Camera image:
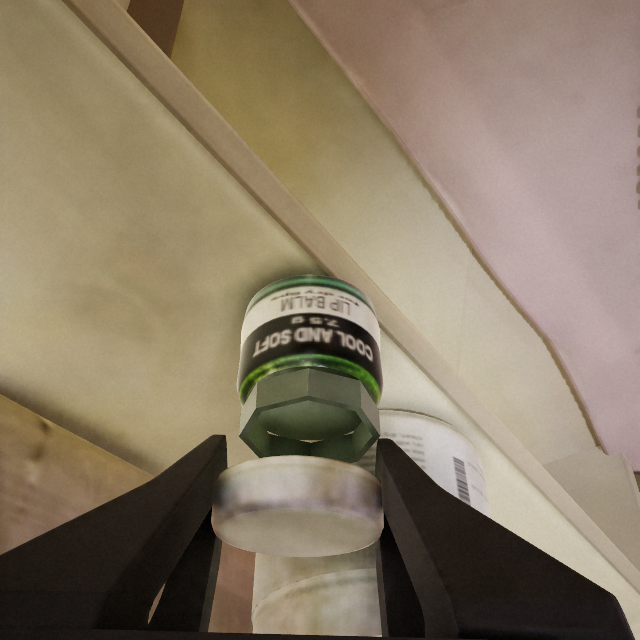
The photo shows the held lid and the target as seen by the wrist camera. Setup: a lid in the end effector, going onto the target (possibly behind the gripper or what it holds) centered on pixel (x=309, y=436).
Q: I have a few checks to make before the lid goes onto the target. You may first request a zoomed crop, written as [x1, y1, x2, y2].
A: [170, 300, 480, 610]
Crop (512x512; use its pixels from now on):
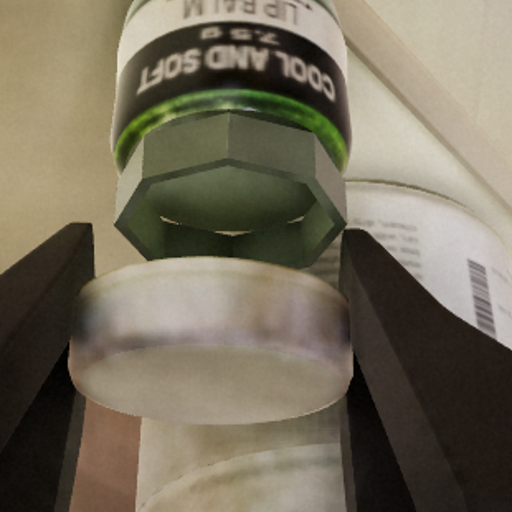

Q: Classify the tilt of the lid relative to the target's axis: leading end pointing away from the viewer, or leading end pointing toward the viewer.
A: toward

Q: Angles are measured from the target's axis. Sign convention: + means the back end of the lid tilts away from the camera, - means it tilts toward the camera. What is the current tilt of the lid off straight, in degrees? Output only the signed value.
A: +7

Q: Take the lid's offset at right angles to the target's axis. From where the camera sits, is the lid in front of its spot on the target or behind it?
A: behind
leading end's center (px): [212, 309]
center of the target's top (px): [230, 224]
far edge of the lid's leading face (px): [212, 356]
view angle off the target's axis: 58 deg
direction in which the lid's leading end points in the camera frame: [0.02, -0.84, 0.54]
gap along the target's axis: 8.1 mm
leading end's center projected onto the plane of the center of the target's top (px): [213, 249]
